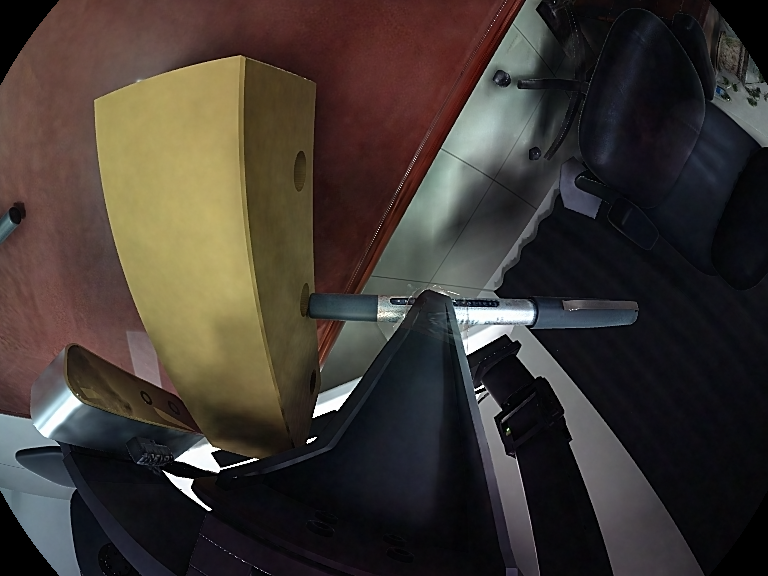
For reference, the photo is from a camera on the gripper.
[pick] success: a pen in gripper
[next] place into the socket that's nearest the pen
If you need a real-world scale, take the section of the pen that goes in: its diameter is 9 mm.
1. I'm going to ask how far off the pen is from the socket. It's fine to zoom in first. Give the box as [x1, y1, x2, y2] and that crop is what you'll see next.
[260, 260, 380, 380]
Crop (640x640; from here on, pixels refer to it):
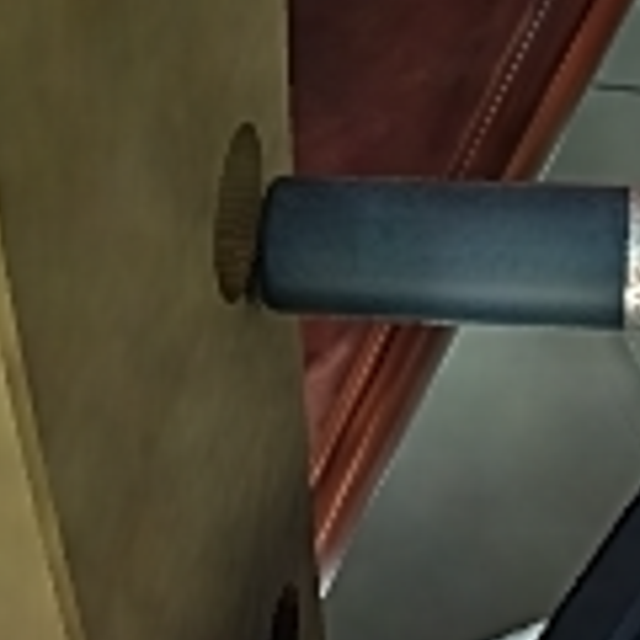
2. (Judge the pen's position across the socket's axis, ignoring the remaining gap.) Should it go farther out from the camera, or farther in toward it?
Farther in toward the camera, 4 mm.
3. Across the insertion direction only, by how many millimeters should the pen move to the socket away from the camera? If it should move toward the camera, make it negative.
-4 mm
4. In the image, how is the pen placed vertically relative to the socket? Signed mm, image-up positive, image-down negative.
-2 mm
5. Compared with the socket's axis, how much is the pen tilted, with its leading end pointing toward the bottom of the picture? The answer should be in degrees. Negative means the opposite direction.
3
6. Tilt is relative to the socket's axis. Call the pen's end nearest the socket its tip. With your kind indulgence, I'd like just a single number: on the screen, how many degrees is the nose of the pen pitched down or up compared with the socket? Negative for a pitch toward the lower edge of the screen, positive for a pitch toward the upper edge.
-3°
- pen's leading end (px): (268, 243)
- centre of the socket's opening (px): (239, 212)
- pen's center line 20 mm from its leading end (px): (588, 257)
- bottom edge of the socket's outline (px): (230, 304)
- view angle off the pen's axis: 78°
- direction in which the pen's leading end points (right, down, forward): [-1.00, -0.04, -0.04]
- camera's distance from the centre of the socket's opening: 9.7 cm
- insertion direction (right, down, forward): [-1.00, -0.10, -0.01]
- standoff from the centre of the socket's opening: 1 mm
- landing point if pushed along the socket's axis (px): (251, 241)
